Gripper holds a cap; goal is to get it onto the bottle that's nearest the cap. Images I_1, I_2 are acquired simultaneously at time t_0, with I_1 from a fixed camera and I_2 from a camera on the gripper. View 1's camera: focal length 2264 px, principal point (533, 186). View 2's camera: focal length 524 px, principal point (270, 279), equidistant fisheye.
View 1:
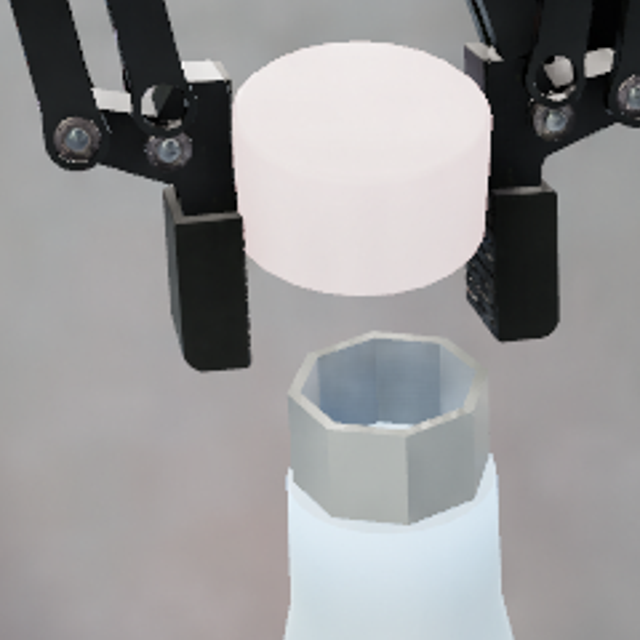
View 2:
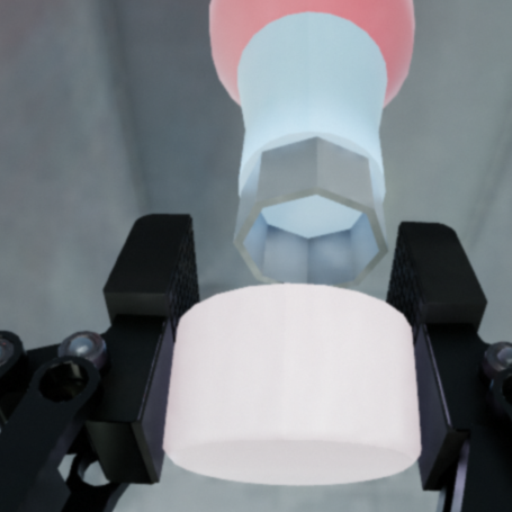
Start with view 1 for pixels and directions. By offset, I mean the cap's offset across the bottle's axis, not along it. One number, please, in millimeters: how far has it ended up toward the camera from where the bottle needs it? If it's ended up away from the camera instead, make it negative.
-3 mm
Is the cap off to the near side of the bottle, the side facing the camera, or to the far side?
far
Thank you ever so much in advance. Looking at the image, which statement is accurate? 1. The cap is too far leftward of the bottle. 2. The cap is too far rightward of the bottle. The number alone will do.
1
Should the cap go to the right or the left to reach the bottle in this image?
The right
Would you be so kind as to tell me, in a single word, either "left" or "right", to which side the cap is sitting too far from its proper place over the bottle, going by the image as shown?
left
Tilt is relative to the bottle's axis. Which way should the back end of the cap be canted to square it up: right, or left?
It should be canted left.
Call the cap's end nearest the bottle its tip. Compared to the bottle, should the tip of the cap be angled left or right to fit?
Right.
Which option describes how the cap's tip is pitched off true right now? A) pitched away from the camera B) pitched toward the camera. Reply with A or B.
A
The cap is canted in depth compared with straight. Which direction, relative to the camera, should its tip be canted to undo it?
Toward the camera
